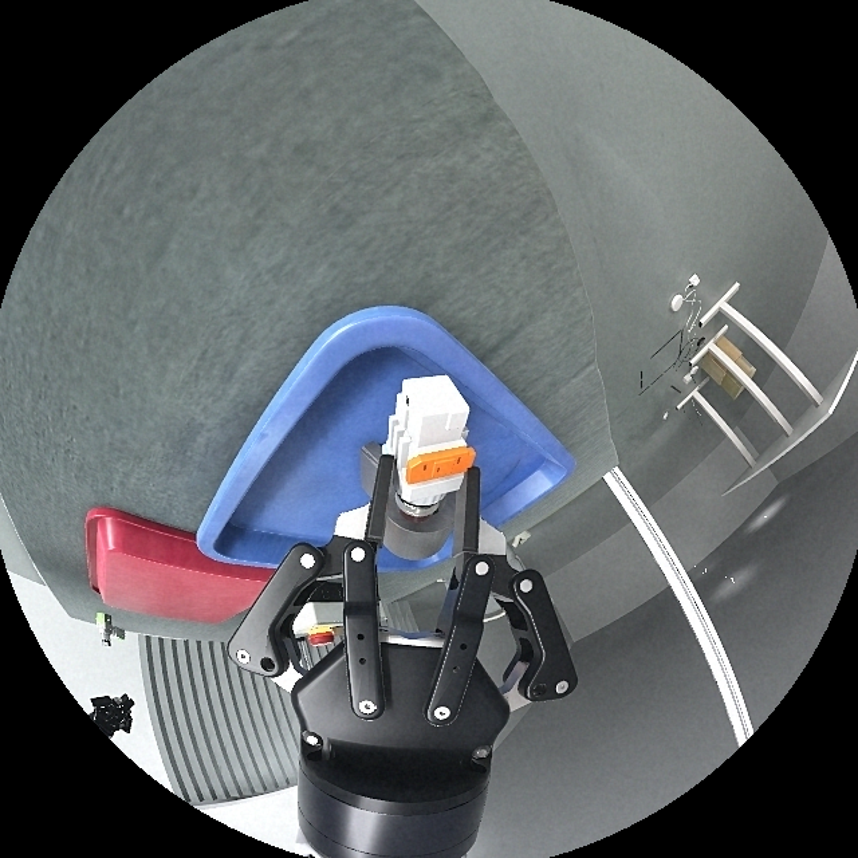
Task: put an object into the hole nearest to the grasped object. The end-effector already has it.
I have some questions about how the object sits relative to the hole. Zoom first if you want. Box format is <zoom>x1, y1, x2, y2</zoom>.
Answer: <zoom>280, 340, 520, 580</zoom>
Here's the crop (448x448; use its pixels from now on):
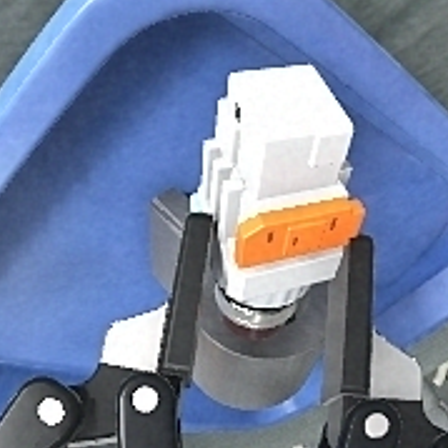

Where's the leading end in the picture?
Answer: (253, 310)

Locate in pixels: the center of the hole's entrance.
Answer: (264, 287)

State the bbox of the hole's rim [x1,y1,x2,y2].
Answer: [218, 249, 310, 328]

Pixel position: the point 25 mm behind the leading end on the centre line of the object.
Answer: (262, 263)

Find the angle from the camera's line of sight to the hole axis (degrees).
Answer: 32

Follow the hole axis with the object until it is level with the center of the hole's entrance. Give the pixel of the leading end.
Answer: (252, 313)

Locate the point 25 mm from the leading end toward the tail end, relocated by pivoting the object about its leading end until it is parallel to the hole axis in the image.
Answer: (263, 266)

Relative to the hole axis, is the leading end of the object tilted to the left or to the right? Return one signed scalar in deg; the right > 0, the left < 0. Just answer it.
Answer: 1

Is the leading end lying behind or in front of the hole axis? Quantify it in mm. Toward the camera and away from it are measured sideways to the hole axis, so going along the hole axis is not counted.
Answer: 10.2 mm in front
